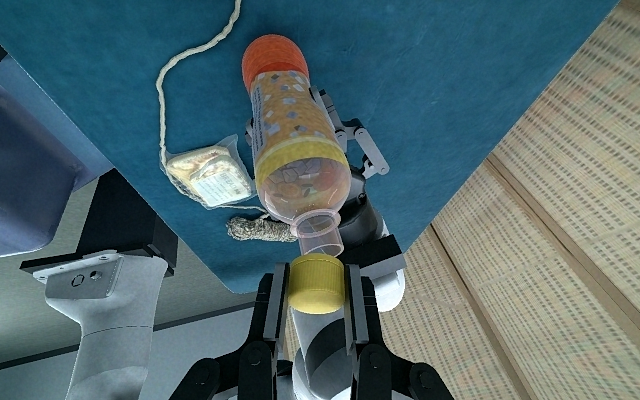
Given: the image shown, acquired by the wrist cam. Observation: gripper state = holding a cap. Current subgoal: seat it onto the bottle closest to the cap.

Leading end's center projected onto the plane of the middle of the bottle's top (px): [314, 257]

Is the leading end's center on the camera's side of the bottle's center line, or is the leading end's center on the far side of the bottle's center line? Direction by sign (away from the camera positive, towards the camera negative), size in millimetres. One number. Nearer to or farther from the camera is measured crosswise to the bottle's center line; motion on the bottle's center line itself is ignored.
1.8

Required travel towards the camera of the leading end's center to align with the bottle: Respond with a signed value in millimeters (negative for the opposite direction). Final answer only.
1.8
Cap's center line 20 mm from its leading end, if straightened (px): [326, 304]
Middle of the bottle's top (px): [323, 253]
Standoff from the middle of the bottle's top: 6.7 mm
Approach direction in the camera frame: [-0.25, -0.80, 0.54]

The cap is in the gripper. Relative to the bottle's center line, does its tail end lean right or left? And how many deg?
Left, 14°

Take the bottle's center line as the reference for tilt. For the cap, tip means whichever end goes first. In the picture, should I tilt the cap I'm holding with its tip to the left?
Yes
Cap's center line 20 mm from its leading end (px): [316, 302]
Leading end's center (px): [317, 268]

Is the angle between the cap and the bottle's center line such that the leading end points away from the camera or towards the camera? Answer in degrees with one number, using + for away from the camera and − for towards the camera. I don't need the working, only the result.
14

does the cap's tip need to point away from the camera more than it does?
no
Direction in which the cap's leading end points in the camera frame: [0.02, -0.69, 0.72]
